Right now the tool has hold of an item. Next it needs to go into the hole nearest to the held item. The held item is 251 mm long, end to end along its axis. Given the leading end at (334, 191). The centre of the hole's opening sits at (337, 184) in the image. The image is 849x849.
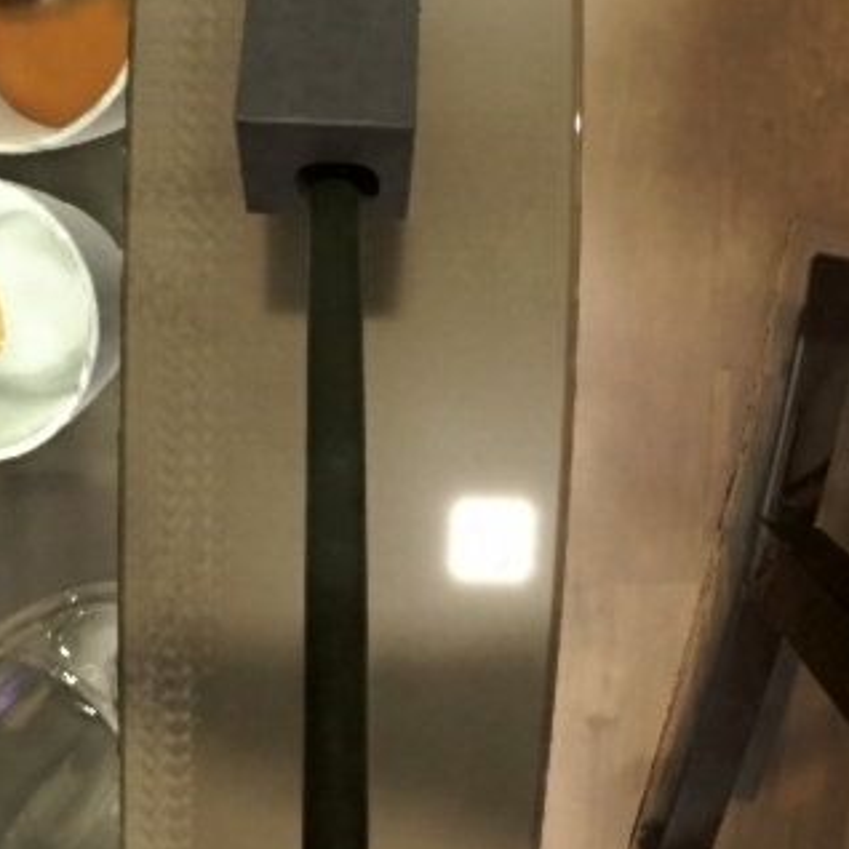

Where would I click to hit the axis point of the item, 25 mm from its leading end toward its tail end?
(335, 330)
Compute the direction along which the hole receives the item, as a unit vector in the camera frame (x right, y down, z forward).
[0.08, -0.86, 0.51]
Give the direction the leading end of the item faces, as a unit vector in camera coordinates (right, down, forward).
[0.02, -0.73, 0.68]
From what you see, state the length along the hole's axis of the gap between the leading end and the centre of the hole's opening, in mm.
3
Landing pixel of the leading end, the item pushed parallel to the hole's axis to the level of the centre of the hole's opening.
(335, 174)
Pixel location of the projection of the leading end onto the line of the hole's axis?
(336, 201)
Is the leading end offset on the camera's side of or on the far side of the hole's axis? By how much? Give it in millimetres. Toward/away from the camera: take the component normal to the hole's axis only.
3 mm to the camera's side
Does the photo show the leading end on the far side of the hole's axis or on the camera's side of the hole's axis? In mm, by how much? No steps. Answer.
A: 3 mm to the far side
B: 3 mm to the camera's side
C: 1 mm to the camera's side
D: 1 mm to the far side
B
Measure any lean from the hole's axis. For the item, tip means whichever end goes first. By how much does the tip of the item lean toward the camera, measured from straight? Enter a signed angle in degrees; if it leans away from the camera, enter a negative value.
-12°
